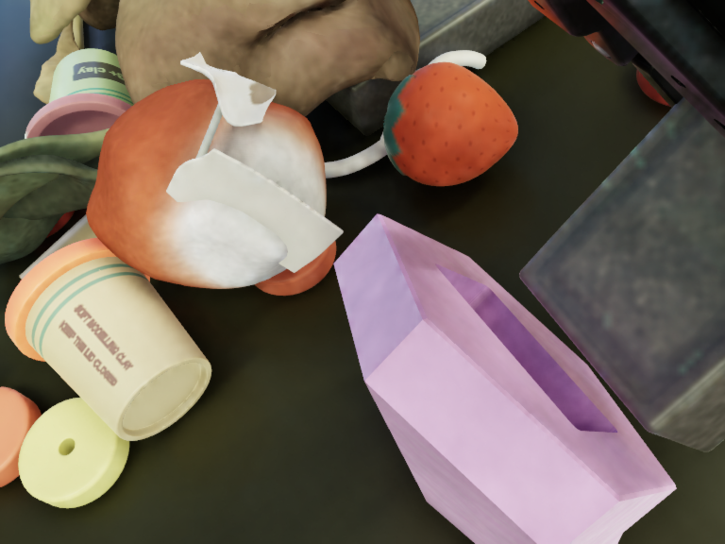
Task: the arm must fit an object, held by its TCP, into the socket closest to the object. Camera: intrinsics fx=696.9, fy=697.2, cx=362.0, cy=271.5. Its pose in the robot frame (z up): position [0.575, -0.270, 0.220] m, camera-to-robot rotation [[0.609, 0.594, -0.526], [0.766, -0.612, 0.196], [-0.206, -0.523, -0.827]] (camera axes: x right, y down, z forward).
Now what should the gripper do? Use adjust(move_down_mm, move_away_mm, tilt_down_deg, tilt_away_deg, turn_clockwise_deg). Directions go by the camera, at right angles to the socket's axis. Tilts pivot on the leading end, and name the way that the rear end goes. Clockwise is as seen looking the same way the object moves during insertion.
adjust(-14.9, 5.5, 1, 3, -13)

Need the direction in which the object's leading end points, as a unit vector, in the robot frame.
[-0.11, -0.84, -0.53]

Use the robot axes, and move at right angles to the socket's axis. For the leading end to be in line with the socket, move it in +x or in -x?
-x

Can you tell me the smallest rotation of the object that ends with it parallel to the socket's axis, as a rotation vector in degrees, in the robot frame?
[-3, 0, 0]

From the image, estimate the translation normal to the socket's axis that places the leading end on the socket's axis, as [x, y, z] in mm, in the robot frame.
[-15.7, 2.3, -0.5]

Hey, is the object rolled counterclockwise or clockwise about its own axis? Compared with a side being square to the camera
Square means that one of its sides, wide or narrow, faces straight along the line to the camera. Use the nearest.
clockwise

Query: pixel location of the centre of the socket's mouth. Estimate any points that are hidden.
(525, 346)

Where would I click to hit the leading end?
(605, 361)

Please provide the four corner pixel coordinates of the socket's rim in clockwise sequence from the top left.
(432, 262), (487, 285), (619, 432), (577, 430)

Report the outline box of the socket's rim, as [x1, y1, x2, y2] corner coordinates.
[432, 262, 619, 432]

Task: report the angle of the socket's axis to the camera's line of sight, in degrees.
78.3

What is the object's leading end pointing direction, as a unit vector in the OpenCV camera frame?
[-0.60, 0.73, 0.33]

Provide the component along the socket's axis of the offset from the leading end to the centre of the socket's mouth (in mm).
11.8

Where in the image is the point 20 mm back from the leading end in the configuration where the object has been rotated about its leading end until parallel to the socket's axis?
(671, 299)

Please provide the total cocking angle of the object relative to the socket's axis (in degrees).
3.5
